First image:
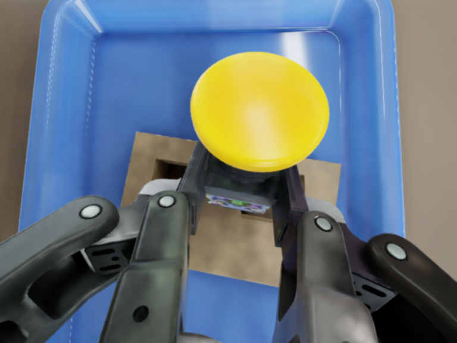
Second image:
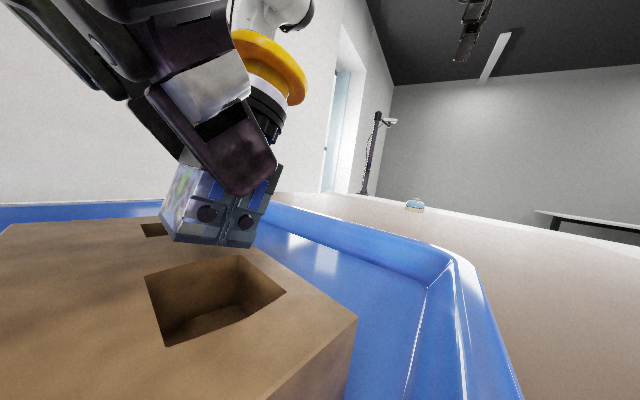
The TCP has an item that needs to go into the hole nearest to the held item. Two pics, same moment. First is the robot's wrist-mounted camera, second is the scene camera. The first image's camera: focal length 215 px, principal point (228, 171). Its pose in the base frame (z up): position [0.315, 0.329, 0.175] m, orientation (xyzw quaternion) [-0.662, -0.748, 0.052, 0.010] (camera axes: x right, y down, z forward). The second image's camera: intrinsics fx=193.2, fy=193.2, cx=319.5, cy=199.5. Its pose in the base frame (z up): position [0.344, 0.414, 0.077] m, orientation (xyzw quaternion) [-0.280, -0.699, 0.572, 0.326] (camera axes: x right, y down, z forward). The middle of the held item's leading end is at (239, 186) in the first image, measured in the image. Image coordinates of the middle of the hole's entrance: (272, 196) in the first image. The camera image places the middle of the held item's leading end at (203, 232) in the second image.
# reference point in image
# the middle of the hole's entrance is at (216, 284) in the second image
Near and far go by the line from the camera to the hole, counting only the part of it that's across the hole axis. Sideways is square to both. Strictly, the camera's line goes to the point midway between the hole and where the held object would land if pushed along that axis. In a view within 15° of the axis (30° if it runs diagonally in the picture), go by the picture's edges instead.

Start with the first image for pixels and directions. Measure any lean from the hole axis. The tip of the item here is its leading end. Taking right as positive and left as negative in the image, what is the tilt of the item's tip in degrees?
-4.4°
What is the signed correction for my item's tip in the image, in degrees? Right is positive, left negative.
4.4°
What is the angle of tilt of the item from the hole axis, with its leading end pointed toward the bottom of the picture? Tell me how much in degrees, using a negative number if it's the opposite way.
+16.0
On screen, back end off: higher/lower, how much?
Higher, 16.0°
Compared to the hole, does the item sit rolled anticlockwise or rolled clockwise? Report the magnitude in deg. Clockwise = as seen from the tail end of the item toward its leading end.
Clockwise, 1.0°
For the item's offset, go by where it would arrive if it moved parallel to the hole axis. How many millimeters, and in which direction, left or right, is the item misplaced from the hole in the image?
21.4 mm, left
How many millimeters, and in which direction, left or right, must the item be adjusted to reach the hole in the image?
21.4 mm, right
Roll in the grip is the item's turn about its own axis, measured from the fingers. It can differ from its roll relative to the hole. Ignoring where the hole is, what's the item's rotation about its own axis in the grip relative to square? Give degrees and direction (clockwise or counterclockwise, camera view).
3.5° clockwise
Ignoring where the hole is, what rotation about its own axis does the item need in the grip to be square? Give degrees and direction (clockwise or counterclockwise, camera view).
3.5° counterclockwise
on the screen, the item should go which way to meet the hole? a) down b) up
a
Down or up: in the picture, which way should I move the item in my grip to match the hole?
down
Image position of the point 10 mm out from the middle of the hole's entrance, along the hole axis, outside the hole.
(275, 196)
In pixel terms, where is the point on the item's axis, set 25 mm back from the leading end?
(243, 171)
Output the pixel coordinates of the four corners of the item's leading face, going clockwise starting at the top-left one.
(216, 160), (270, 170), (265, 215), (205, 203)
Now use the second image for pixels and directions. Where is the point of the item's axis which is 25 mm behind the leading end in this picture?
(226, 177)
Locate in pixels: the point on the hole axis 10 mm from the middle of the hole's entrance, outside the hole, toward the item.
(218, 257)
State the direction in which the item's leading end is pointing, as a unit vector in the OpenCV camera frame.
[-0.34, 0.94, -0.07]
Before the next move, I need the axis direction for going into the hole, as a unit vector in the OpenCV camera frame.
[-0.14, 0.98, 0.13]
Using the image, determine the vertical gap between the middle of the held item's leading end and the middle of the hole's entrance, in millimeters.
11.3 mm
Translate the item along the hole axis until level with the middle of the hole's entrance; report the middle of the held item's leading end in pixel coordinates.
(202, 258)
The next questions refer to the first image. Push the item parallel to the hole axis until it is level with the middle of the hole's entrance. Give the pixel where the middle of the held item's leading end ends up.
(239, 187)
